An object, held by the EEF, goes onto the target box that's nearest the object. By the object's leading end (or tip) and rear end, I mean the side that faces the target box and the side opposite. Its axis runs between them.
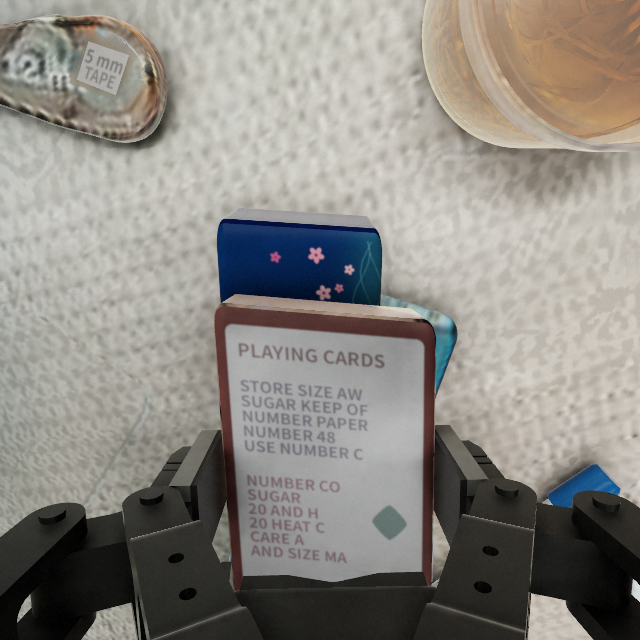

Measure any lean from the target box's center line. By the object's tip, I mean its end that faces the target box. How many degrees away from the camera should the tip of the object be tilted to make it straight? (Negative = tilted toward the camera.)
-10°

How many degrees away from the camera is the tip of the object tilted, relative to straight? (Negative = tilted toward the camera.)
10°

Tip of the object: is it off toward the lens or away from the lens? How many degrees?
Away from the lens, 10°

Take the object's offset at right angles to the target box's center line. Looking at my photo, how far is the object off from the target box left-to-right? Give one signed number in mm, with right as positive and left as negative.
+8.6 mm

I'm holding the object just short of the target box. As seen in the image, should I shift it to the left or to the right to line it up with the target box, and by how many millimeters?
To the left, 8.6 mm

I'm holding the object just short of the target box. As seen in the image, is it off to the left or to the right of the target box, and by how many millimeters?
To the right, 8.6 mm

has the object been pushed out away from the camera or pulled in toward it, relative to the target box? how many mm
pulled in toward the camera, 5.0 mm

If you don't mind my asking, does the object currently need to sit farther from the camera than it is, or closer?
farther

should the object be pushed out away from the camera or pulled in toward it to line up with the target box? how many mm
pushed out away from the camera, 5.0 mm
